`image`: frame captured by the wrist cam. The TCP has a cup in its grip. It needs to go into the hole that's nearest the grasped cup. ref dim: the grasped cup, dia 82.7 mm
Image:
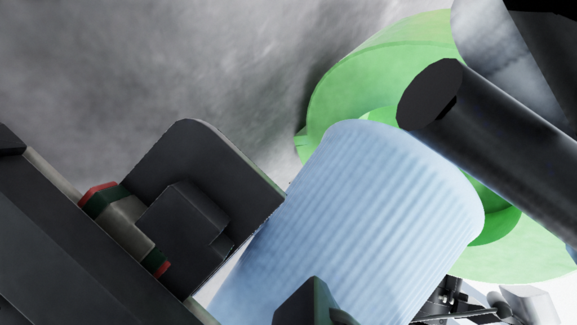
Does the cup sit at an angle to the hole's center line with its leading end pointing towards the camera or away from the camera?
towards

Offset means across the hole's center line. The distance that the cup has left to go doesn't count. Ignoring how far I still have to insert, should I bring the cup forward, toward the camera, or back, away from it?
I should bring it back.

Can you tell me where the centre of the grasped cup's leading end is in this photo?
(392, 184)

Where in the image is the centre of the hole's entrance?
(418, 181)

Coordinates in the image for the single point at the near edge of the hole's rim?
(464, 122)

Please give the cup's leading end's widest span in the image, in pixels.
185 px

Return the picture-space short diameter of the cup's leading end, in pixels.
89 px

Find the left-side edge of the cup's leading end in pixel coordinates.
(323, 139)

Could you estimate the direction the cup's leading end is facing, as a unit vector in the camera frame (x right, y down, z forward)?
[0.64, -0.68, 0.36]

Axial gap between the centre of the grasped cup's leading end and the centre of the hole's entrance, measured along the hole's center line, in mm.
14 mm

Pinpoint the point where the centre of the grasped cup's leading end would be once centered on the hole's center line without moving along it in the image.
(405, 200)

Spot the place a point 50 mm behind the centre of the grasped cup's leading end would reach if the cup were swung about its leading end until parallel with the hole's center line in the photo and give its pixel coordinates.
(333, 261)

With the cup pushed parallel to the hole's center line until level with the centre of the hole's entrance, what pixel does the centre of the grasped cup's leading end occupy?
(405, 167)
